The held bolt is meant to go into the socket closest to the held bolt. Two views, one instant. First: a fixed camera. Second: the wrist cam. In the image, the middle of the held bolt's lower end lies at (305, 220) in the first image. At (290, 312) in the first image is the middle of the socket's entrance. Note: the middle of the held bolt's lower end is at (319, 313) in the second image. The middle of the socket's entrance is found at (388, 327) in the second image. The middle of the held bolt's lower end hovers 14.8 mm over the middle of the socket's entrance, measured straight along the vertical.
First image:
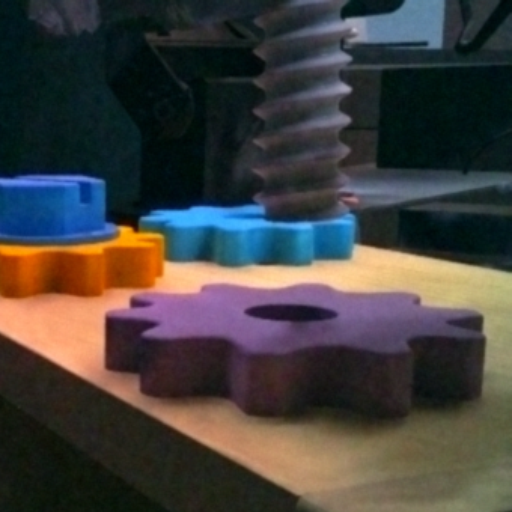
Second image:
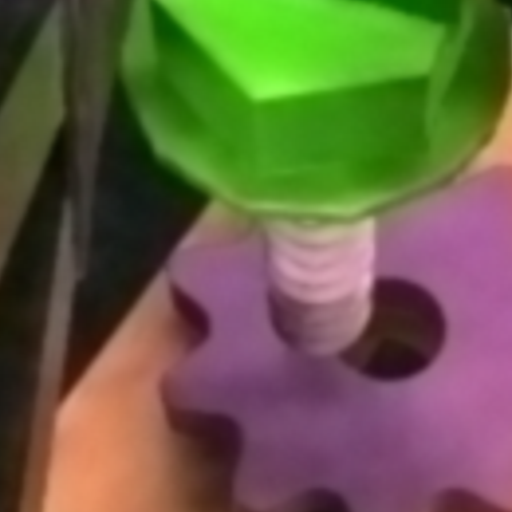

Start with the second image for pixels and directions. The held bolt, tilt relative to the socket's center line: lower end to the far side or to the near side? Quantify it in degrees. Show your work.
If it were straight, the held bolt would be seen about 25° from end-on
It's seen about 27° from end-on
Its upper end leans 27 - 25 = 2° to the far side, so its lower end points to the near side
Final answer: Near side, 2 degrees

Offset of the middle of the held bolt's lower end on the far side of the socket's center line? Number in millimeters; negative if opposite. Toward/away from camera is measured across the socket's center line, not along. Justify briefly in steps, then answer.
The second image: lower end at (319, 313), socket at (388, 327)
The first image: lower end at (305, 220), socket at (290, 312)
Let g be the gap along the axis, d the offset away from the second image's camera, and s the offset to the right in the second image
s ≈ -7.7 mm
In the second image it looks 1.1 mm out along the axis: 0.42 g + 0.91 d + 0.04 s = 1.1
In the first image it looks 12.8 mm out along the axis: 0.98 g + 0.08 d + 0.17 s = 12.8
Solving: g = 14.8 mm, d = -5.3 mm
Final answer: -5.3

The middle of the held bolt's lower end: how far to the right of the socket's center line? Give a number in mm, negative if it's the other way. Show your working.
Lower end at (319, 313), socket at (388, 327)
Gap along the axis ≈ 14.8 mm
Pushed straight in, it lands at (320, 367)
Its miss has a component of 66.9 px left
Scale that way ≈ 8.66 px/mm
Offset = 66.9 / 8.66 = 7.7 mm
Final answer: -7.7

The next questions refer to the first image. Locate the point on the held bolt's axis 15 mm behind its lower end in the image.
(306, 109)

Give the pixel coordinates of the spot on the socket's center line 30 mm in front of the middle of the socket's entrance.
(299, 107)

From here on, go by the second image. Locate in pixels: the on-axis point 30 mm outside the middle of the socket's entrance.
(396, 204)

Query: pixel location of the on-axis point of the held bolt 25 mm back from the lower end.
(318, 194)

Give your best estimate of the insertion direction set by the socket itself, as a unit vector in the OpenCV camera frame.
[0.08, 0.63, 0.77]

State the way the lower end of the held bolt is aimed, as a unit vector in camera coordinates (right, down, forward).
[0.08, 0.65, 0.75]

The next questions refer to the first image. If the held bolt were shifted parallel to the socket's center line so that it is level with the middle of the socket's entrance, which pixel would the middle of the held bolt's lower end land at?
(300, 325)

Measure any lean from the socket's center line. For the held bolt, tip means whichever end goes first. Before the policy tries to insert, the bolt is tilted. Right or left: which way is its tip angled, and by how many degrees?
Right, 2 degrees
